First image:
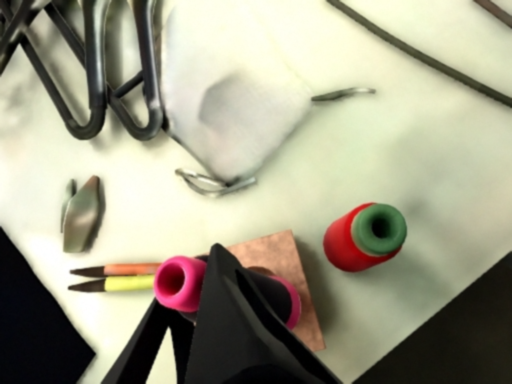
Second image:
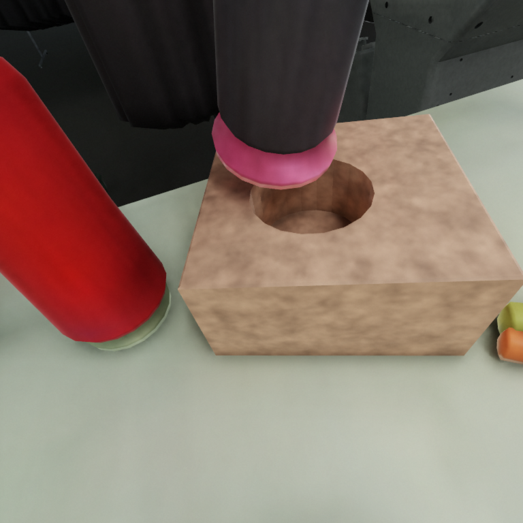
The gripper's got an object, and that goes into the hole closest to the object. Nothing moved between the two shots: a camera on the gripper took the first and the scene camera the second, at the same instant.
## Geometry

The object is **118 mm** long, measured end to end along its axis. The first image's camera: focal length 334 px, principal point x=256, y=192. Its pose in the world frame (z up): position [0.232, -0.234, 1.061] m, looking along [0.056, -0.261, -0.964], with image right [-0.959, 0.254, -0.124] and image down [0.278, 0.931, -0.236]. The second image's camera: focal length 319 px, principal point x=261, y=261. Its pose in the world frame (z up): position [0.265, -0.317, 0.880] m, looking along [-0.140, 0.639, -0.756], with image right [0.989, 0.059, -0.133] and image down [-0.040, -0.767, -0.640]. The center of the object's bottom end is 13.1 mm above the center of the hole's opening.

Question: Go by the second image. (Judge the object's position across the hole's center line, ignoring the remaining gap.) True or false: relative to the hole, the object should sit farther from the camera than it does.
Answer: False
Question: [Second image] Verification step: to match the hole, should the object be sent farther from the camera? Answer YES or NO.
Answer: NO
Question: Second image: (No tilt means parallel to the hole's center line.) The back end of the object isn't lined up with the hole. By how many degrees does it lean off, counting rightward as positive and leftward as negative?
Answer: +12.8°
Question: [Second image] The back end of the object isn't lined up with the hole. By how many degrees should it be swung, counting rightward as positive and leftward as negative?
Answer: -12.8°
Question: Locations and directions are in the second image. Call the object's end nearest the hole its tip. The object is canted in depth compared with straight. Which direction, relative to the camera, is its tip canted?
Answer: Away from the camera
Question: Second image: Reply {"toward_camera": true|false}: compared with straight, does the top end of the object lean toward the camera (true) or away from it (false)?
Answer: {"toward_camera": true}
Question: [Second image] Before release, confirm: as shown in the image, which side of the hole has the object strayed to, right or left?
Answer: Left
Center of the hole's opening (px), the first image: x=255, y=294
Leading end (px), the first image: x=272, y=307
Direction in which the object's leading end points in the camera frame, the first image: [0.39, 0.37, 0.84]
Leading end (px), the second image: x=274, y=143
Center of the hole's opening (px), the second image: x=309, y=191
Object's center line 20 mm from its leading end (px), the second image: x=283, y=88
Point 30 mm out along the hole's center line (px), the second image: x=307, y=102
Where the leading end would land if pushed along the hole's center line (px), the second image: x=277, y=176
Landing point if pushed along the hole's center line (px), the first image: x=273, y=305
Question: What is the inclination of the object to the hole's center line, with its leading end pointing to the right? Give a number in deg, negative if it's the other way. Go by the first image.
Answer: 16.2
